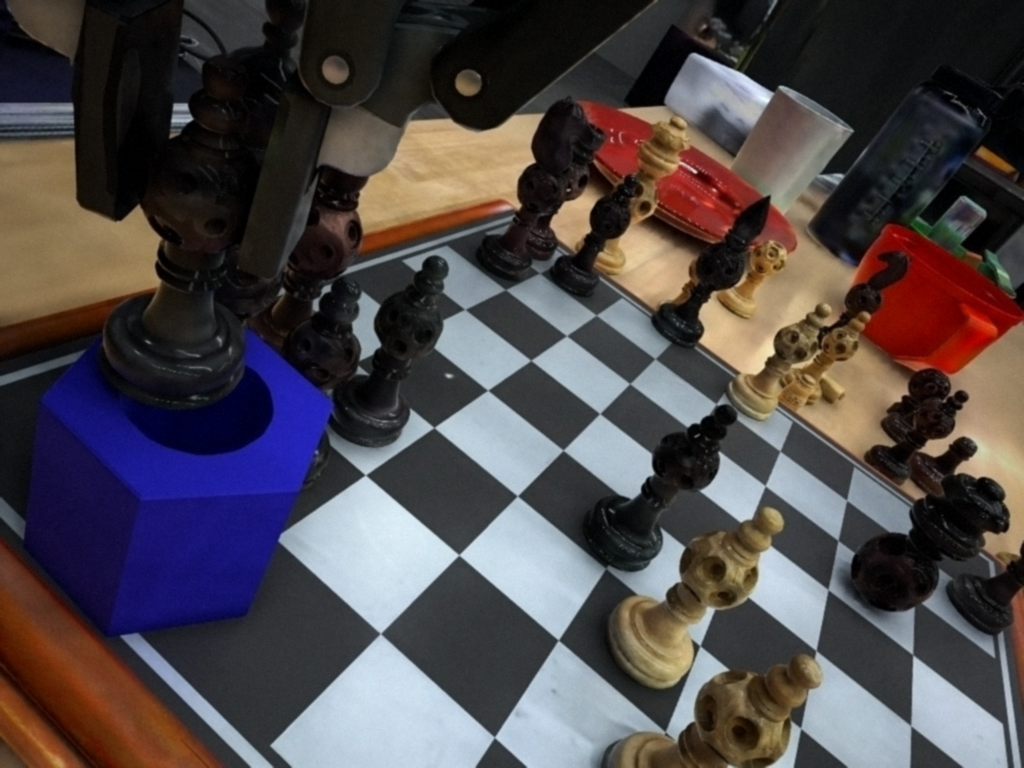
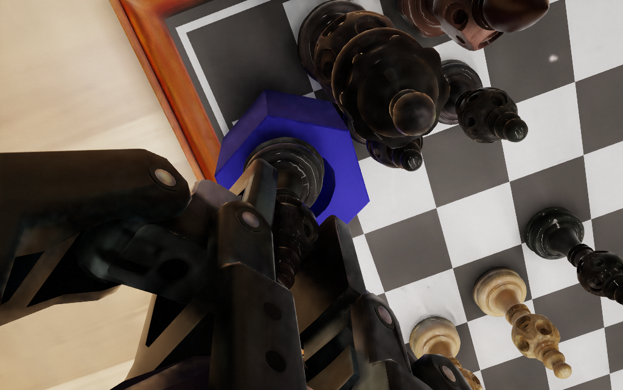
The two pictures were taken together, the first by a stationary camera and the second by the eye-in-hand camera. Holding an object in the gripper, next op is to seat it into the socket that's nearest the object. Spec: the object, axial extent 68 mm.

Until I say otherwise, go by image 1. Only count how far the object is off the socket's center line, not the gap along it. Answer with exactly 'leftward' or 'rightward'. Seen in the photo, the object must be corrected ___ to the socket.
rightward
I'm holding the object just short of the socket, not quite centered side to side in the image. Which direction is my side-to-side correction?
Rightward.
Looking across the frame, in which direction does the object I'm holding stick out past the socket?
To the left.
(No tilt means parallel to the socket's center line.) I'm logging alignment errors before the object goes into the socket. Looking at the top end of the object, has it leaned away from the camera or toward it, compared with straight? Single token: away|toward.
toward
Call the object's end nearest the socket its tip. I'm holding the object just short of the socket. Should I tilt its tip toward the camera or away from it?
Toward the camera.
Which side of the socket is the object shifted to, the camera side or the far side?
The far side, 4.9 mm.
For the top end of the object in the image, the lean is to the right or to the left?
left
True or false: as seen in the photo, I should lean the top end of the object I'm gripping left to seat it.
False
